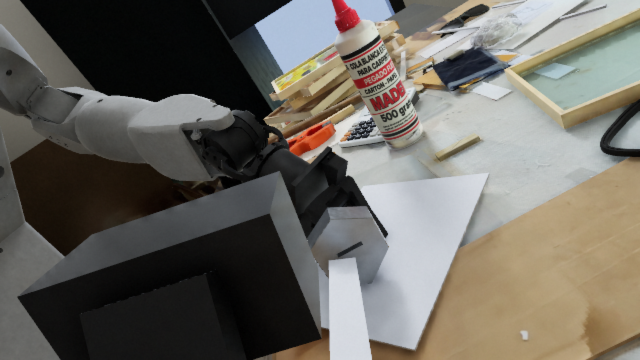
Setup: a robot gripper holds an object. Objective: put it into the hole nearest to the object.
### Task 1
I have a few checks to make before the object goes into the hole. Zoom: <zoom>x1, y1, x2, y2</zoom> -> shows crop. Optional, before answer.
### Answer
<zoom>270, 210, 420, 360</zoom>
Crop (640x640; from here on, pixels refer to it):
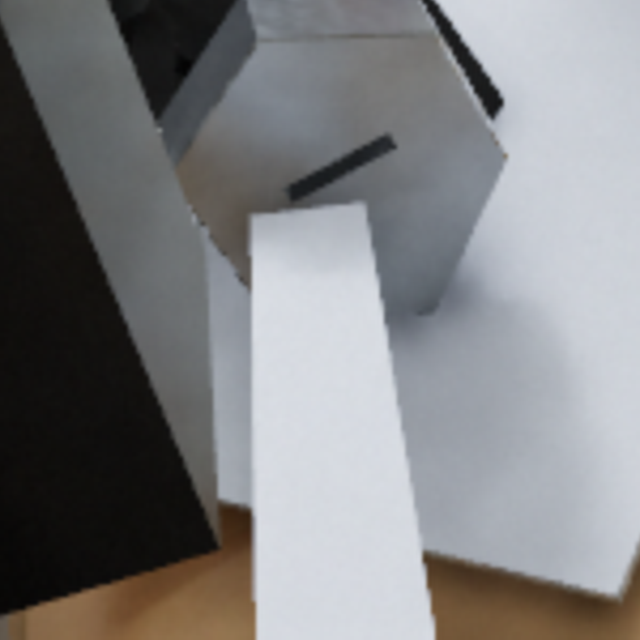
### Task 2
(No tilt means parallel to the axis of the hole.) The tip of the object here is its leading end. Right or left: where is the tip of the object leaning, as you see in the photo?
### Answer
right
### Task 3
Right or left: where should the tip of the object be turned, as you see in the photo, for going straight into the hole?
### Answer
left
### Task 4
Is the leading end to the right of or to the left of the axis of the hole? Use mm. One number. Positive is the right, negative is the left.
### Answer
-9.1
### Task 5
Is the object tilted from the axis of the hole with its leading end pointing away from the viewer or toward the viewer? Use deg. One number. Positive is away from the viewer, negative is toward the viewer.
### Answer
10.6
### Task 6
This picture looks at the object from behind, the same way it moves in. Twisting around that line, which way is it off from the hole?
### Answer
Clockwise.
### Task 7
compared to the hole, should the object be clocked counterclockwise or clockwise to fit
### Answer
counterclockwise
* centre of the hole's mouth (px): (339, 168)
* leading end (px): (308, 214)
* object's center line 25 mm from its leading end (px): (313, 273)
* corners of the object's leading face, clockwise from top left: (250, 215), (364, 202), (365, 212), (252, 225)
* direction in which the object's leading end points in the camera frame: [0.02, -0.25, 0.97]
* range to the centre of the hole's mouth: 35.8 cm
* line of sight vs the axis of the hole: 35.4°
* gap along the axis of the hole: 13.1 mm
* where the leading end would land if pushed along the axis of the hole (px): (298, 178)
